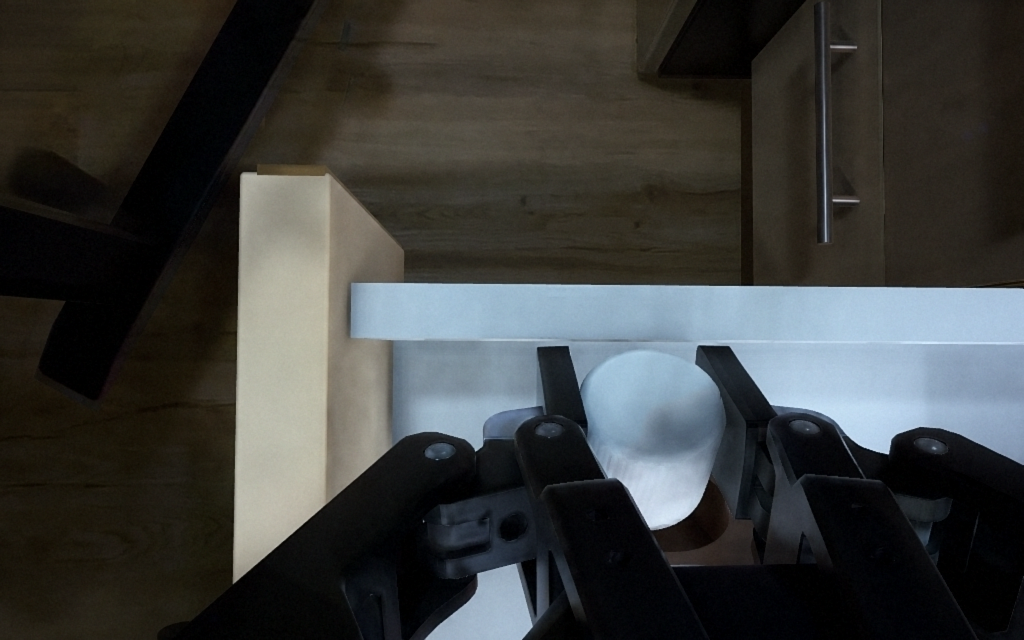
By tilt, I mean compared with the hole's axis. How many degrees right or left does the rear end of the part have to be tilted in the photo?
3° left.

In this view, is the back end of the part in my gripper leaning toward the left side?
No

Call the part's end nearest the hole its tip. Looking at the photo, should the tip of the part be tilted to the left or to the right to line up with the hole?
To the right.

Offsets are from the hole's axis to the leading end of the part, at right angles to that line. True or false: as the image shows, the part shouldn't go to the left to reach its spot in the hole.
True

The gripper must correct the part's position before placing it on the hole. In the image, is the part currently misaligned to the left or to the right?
To the left

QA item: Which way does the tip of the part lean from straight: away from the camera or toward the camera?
The tip leans 18° away from the camera.
